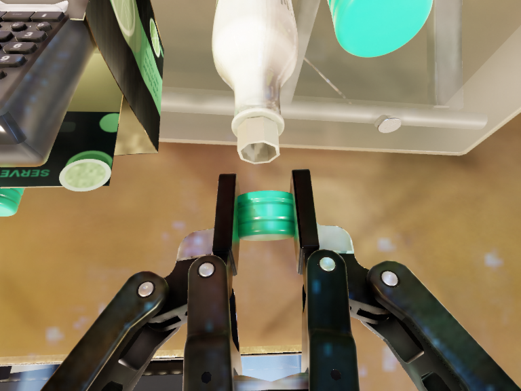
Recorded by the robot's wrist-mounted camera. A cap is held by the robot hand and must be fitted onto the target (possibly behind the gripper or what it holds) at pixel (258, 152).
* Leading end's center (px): [265, 198]
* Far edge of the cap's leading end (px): [265, 205]
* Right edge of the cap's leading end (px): [295, 197]
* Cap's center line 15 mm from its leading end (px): [266, 233]
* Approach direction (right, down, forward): [-0.03, -0.90, 0.43]
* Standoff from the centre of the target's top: 25.6 mm
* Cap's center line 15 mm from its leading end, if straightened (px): [266, 232]
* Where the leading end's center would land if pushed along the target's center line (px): [263, 147]
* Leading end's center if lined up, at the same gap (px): [260, 202]

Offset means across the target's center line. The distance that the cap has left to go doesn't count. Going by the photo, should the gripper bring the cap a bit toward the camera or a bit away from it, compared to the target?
A bit away from the camera, 4.3 mm.

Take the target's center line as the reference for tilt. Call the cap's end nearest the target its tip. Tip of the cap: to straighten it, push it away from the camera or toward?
Away

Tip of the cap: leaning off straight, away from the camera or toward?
Toward
